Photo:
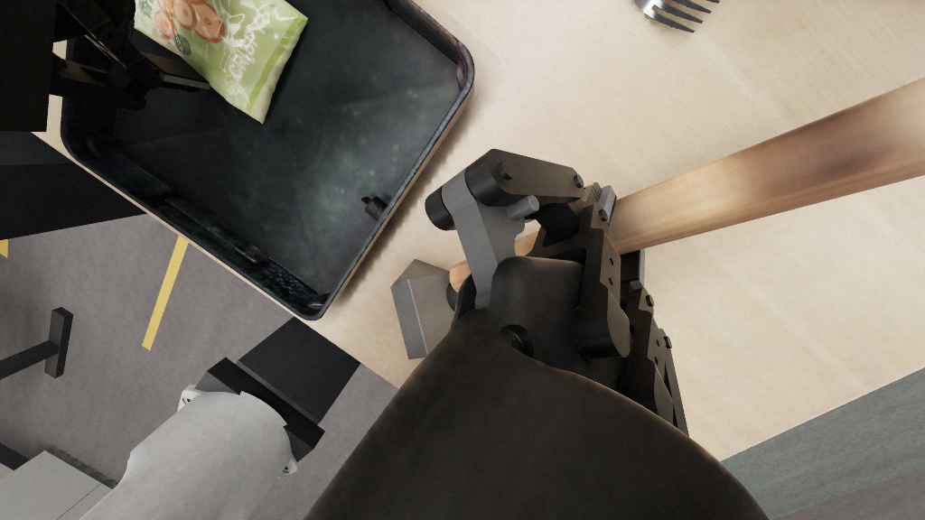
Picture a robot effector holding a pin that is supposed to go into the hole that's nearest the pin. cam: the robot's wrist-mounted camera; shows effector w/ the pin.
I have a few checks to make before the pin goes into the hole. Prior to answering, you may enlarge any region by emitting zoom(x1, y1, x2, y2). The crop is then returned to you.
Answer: zoom(400, 220, 510, 330)
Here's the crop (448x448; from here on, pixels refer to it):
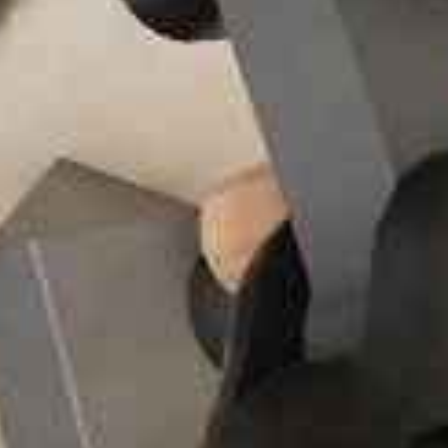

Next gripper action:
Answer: Tilt the pin's rear end 2 degrees toward the top of the picture and 4 degrees further from the camera, pivoting on its leading end. Move the pin 13 mm toward the bottom of the picture and 2 mm further from the camera. Then slide it straight in.

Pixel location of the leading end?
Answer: (247, 240)

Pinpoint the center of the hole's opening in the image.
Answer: (243, 310)

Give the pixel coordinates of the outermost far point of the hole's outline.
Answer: (290, 292)

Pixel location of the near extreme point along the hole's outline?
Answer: (192, 330)

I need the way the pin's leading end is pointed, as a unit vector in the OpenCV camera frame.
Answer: [-0.64, 0.26, 0.72]

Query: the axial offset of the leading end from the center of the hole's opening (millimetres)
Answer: 10 mm

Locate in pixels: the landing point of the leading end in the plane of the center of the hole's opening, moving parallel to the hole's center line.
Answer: (214, 252)
